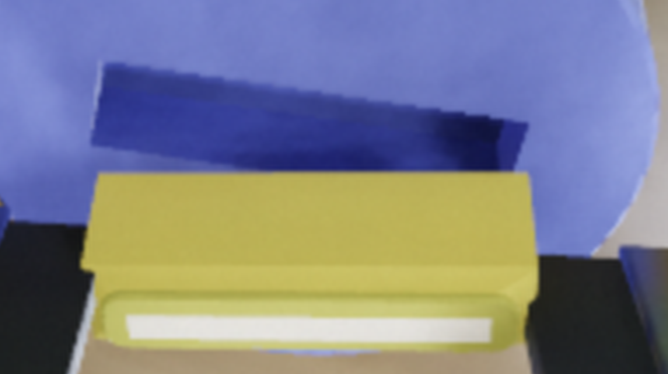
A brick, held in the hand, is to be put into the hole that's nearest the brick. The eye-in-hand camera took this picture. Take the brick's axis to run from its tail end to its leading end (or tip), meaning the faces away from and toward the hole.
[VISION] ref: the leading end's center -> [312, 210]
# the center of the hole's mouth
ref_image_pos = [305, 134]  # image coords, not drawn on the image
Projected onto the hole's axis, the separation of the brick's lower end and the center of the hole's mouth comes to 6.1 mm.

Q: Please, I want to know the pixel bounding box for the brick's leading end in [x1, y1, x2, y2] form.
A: [98, 172, 528, 248]
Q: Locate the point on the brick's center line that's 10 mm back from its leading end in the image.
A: [307, 309]
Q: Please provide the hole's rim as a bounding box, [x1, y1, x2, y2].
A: [89, 60, 530, 204]
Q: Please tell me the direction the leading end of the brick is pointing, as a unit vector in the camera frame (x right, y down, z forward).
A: [0.09, -0.62, 0.78]
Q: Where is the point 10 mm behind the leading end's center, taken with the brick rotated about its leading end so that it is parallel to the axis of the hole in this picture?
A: [308, 311]
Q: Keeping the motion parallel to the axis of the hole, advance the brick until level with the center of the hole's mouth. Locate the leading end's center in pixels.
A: [314, 155]
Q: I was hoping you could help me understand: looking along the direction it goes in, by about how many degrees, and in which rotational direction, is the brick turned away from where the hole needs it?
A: 12° counterclockwise
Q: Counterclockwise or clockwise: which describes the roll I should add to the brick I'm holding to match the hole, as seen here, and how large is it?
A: Clockwise, 12°.
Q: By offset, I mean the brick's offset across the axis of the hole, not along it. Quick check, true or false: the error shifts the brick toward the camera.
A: False
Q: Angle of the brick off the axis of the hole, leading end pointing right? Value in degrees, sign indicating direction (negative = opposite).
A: 0
